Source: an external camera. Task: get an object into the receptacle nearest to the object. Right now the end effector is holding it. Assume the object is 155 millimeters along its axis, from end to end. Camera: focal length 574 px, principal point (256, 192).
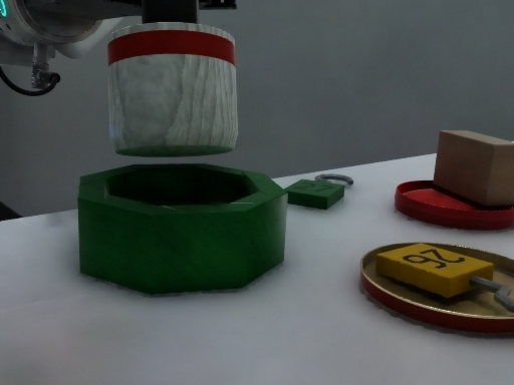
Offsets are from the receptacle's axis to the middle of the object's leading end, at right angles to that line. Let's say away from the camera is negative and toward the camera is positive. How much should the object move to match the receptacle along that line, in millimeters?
+20.8 mm
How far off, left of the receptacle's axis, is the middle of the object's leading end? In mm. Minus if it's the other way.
2.7
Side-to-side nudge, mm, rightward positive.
2.7 mm
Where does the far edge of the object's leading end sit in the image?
(176, 157)
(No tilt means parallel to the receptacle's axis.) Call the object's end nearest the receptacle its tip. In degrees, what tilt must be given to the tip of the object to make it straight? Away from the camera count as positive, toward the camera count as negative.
+16.5°
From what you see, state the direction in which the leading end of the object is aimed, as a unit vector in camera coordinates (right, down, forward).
[0.04, 1.00, -0.02]
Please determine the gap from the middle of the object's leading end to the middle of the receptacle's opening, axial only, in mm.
8.7 mm
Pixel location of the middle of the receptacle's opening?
(181, 184)
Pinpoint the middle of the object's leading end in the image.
(175, 151)
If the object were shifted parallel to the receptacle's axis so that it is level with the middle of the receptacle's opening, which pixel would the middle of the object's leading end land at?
(175, 172)
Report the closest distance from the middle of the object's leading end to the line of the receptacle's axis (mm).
21.0 mm
